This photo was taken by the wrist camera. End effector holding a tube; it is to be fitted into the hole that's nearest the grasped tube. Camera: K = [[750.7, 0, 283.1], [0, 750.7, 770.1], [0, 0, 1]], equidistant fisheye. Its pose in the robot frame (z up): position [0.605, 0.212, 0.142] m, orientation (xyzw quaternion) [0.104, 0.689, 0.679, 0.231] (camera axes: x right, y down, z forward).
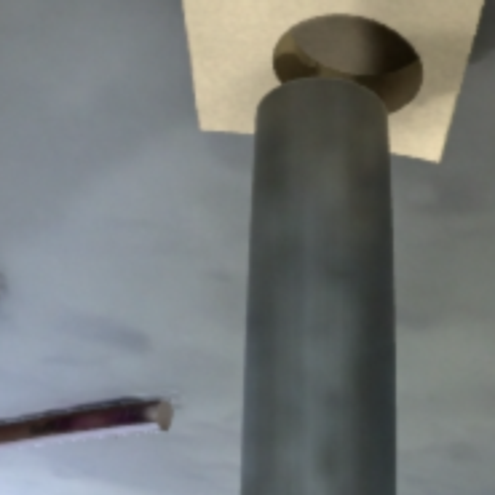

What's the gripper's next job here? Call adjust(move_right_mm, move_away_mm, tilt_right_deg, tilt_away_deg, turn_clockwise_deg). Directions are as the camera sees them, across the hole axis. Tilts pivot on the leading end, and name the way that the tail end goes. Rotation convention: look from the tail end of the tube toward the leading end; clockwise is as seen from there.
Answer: adjust(2.0, -7.6, -10, -5, 0)
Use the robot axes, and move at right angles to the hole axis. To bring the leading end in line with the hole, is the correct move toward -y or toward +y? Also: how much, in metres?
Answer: -y, 0.005 m
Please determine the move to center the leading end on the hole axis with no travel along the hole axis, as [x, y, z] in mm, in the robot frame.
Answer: [-6.0, -5.1, 0.0]
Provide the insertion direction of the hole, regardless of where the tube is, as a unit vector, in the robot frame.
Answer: [0.00, 0.00, -1.00]
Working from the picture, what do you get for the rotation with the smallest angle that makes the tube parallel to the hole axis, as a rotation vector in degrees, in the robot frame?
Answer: [10, 5, 0]
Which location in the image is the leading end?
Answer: (321, 116)
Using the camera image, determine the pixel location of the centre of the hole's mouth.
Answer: (347, 69)
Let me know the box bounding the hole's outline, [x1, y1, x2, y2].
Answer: [272, 14, 423, 119]
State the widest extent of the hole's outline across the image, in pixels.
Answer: 152 px
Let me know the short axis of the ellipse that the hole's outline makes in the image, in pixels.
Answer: 103 px
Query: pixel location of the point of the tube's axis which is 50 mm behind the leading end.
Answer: (319, 365)
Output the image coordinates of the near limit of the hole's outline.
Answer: (362, 16)
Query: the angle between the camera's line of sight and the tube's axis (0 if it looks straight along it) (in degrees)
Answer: 48°
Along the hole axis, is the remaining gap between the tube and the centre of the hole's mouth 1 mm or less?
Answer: no
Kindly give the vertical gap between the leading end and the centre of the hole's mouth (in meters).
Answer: 0.006 m
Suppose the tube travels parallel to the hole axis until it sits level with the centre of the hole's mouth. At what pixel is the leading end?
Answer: (327, 96)
